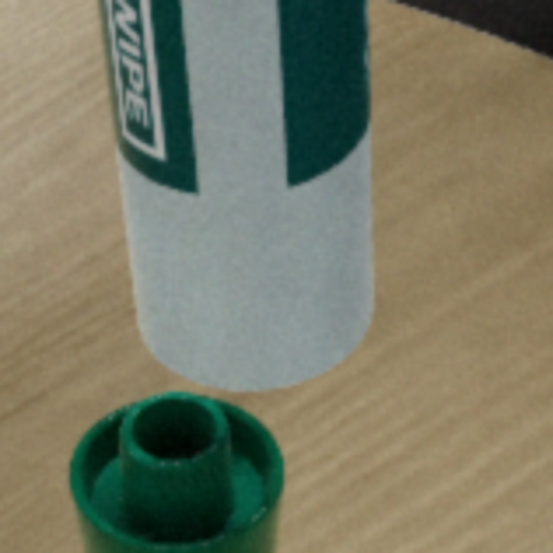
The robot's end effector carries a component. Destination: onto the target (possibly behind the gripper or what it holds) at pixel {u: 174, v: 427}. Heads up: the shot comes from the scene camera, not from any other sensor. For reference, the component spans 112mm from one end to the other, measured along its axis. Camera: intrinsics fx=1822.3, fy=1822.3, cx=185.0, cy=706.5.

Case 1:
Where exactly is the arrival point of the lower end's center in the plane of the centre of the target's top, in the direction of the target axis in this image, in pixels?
(256,443)
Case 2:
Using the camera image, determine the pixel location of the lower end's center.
(255,313)
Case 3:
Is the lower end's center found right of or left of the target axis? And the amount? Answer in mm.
right, 6.9 mm
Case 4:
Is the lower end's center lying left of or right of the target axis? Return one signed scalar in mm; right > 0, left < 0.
6.9
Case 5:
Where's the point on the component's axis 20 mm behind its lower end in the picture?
(238,88)
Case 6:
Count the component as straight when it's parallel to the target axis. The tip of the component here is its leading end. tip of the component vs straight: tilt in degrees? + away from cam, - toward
-2°
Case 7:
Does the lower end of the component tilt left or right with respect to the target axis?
right
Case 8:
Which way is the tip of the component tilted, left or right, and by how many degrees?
Right, 3 degrees
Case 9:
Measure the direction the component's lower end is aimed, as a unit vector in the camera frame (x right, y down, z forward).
[0.09, 0.60, 0.79]
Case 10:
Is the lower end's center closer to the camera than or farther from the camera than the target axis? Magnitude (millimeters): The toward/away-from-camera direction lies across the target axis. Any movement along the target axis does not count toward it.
closer, 2.2 mm
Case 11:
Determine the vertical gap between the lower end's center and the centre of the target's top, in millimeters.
14.4 mm
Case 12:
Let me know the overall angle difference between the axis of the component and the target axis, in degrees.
3°
